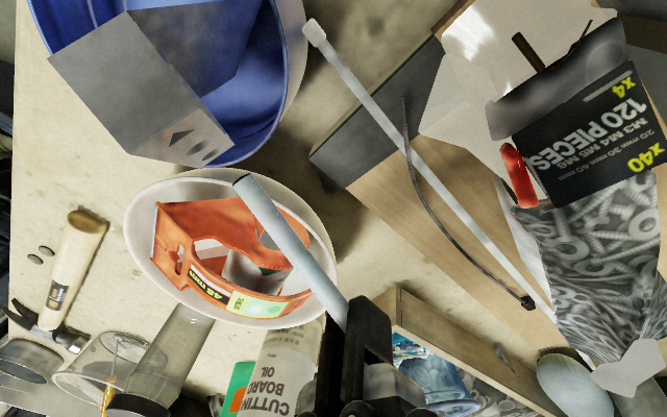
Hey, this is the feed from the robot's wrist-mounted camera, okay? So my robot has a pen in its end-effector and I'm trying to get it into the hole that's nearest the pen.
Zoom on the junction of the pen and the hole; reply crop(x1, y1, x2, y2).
crop(160, 80, 340, 260)
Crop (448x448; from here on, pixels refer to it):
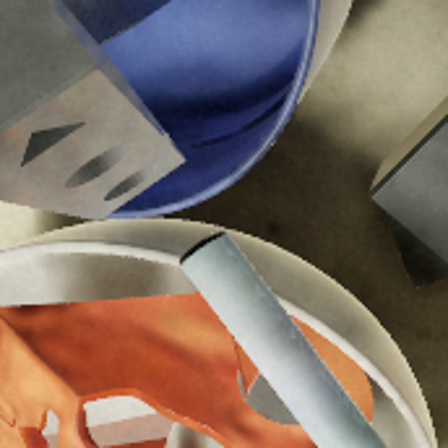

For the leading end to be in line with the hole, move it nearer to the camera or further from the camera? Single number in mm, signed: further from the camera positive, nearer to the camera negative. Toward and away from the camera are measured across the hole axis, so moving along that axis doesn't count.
-2

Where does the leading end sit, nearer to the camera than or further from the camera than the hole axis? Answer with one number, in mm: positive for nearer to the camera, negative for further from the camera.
-2

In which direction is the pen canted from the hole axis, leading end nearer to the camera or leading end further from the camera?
further

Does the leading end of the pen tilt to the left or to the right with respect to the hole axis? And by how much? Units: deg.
1° right
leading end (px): [200, 244]
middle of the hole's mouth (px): [98, 166]
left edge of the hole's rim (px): [65, 188]
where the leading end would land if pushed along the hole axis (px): [127, 151]
